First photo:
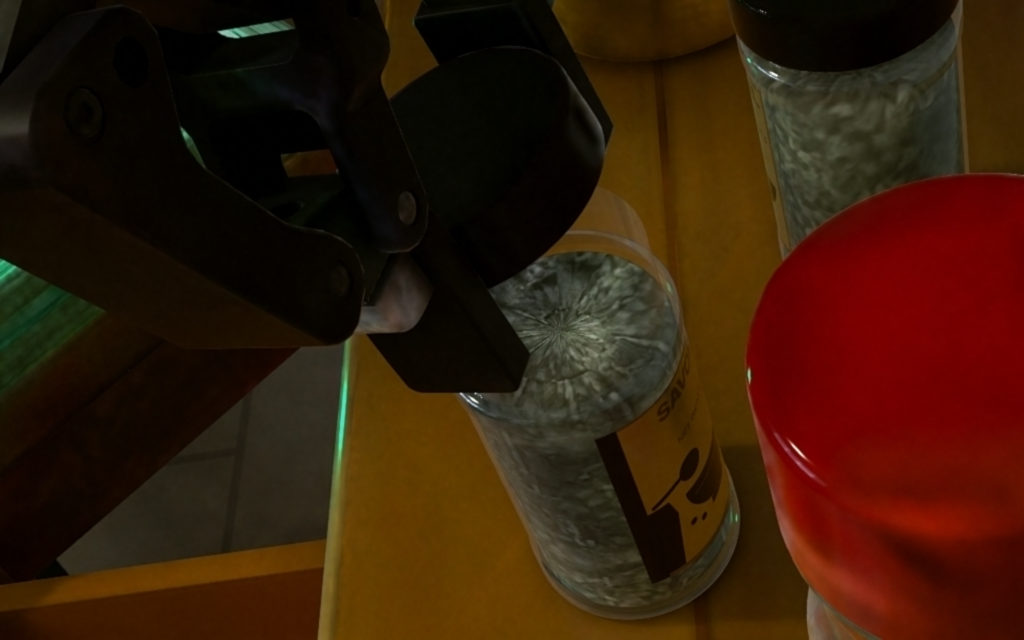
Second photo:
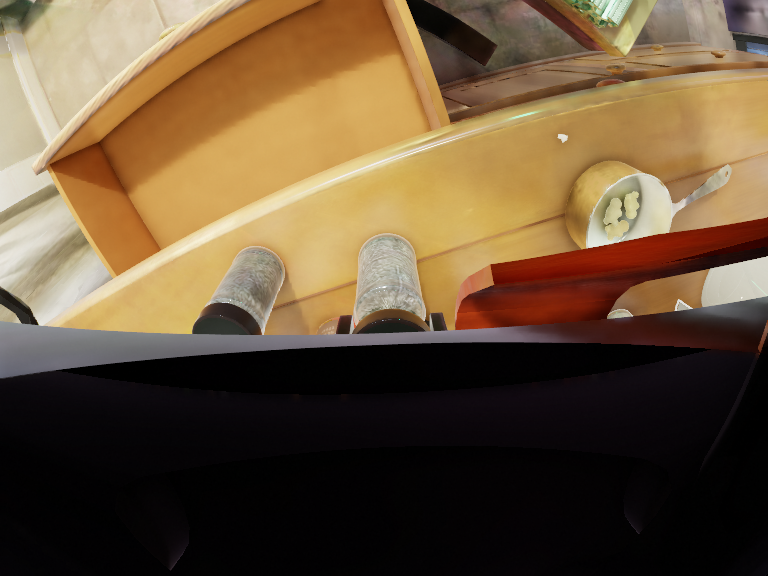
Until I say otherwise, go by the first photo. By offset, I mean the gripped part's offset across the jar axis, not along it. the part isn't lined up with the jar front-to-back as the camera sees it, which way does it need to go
forward, toward the camera
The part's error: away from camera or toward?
Away from the camera.
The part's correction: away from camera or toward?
Toward the camera.
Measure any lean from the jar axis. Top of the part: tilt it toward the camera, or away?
Toward
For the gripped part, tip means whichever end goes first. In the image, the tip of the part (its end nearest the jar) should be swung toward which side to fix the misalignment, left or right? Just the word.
left
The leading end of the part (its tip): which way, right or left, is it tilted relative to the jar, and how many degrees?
Right, 12°
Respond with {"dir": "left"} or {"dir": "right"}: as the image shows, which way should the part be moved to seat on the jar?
{"dir": "right"}
